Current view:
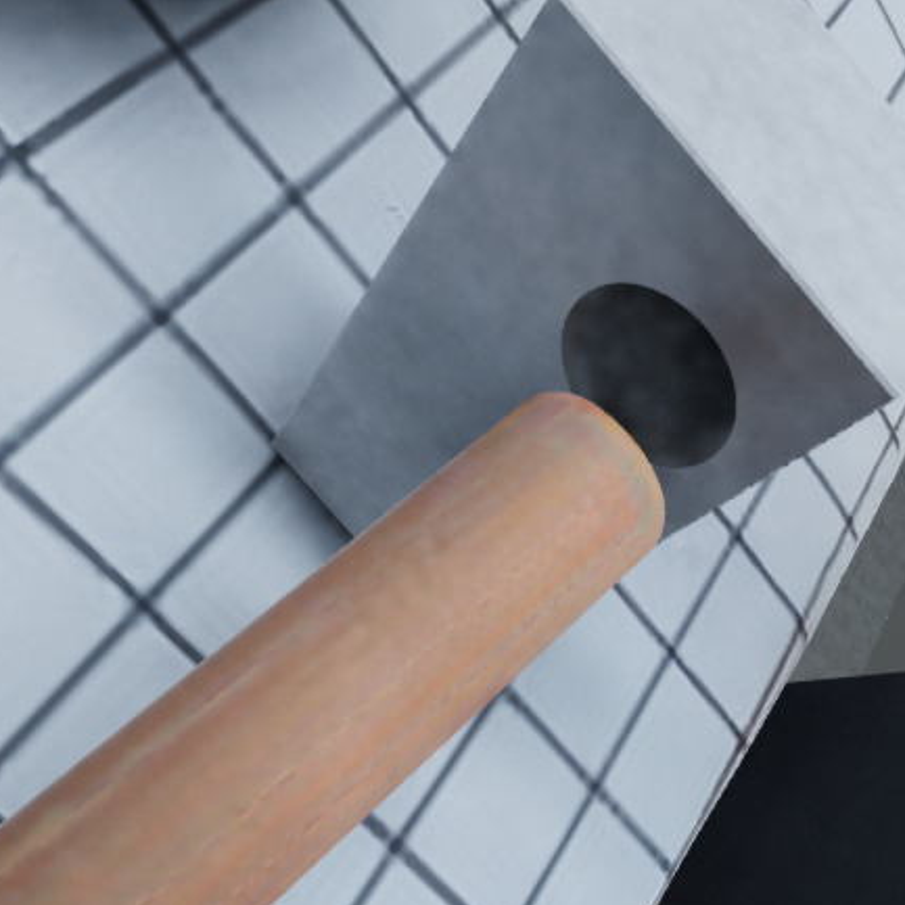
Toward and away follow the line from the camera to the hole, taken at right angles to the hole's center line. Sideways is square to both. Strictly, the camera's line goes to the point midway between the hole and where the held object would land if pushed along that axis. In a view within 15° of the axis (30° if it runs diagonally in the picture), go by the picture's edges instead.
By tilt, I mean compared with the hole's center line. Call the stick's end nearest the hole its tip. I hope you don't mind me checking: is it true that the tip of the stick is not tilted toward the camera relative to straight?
No
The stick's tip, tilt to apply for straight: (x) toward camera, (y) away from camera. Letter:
y
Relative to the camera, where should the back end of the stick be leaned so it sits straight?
Toward the camera
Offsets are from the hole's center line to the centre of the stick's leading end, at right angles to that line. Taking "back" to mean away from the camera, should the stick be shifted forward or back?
forward
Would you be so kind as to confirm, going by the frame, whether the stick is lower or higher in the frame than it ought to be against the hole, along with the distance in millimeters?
Lower, 4.5 mm
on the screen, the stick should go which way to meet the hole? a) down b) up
b
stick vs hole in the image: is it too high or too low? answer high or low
low
